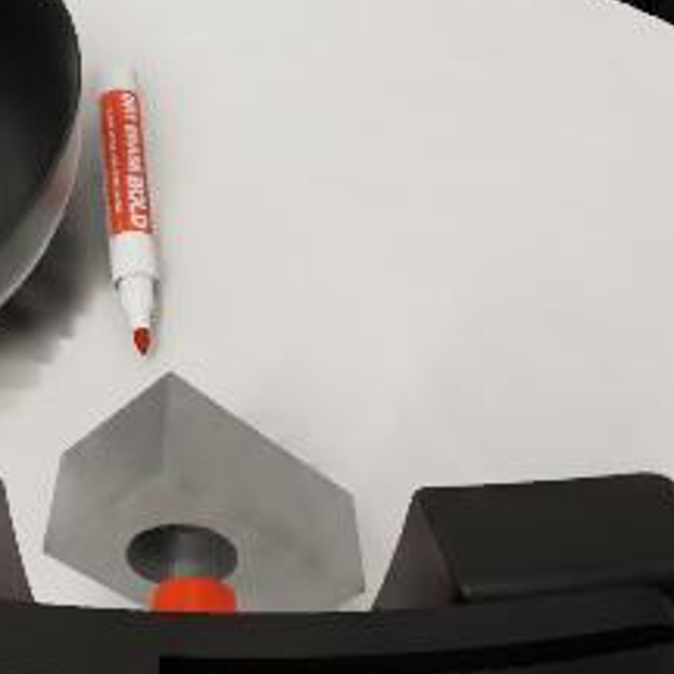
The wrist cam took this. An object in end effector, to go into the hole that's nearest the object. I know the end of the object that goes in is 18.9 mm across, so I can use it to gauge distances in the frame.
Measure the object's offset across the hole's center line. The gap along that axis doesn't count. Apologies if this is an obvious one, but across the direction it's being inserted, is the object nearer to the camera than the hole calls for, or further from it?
nearer

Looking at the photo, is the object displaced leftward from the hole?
No

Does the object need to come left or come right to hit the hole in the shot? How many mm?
Left, 3 mm

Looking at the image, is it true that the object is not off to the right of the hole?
No
